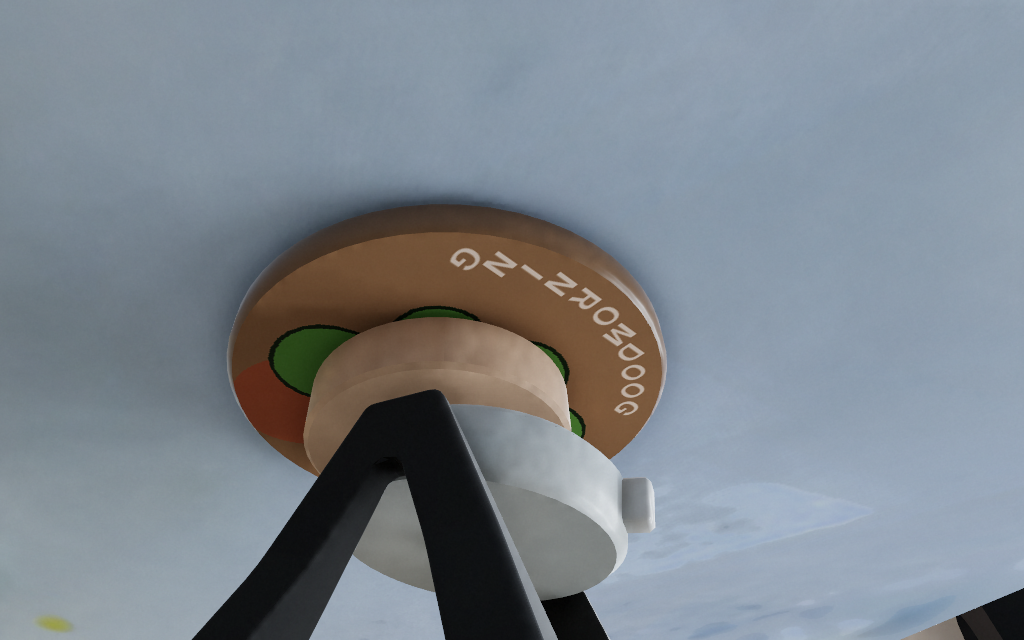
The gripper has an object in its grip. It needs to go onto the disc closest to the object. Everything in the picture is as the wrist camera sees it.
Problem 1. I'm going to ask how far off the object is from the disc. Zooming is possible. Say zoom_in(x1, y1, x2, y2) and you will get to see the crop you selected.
zoom_in(220, 10, 850, 640)
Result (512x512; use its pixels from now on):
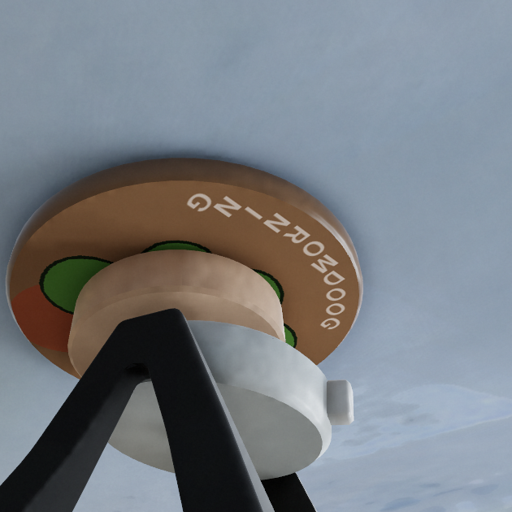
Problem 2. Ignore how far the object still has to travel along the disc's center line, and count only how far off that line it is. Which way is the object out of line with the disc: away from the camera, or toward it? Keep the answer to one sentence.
It is out of line toward the camera.
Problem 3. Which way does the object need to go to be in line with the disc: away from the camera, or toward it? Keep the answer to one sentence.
It needs to go away from the camera.
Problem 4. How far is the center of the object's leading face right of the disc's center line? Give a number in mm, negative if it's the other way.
9
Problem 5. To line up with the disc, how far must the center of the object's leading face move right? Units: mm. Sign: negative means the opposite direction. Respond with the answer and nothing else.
-9
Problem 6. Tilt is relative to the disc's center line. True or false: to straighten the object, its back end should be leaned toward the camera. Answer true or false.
true
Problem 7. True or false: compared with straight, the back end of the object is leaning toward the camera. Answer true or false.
false
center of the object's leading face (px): (215, 379)
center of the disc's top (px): (178, 359)
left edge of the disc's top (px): (67, 359)
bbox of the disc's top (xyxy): [66, 288, 287, 413]
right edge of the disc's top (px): (286, 359)
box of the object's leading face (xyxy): [108, 316, 324, 428]
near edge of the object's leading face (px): (218, 317)
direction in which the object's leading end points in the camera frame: [0.10, -0.74, 0.66]
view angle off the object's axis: 61°
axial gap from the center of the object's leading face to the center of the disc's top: 9 mm
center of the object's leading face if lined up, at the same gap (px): (177, 388)
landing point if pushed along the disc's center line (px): (214, 350)
